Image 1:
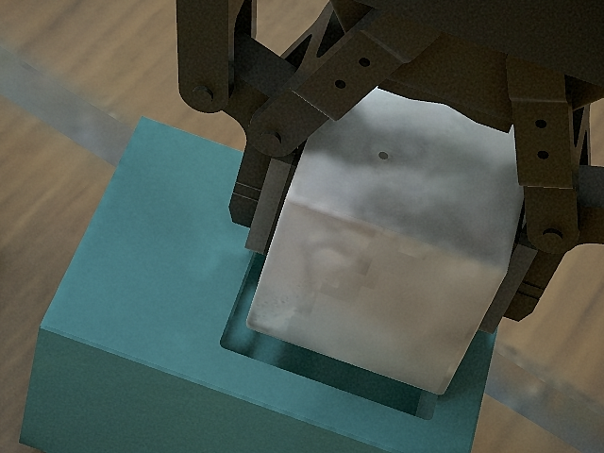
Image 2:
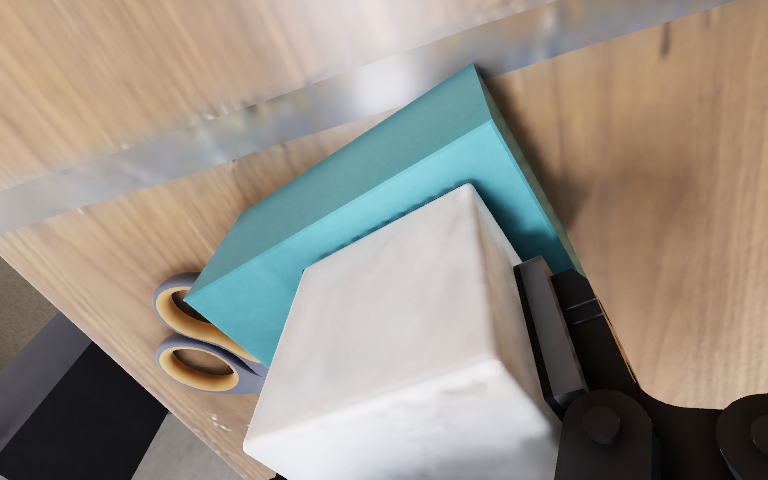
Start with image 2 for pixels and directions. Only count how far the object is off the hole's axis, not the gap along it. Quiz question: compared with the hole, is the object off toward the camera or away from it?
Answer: Toward it

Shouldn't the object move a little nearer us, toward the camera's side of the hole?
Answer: No

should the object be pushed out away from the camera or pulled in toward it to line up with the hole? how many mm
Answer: pushed out away from the camera, 5.1 mm
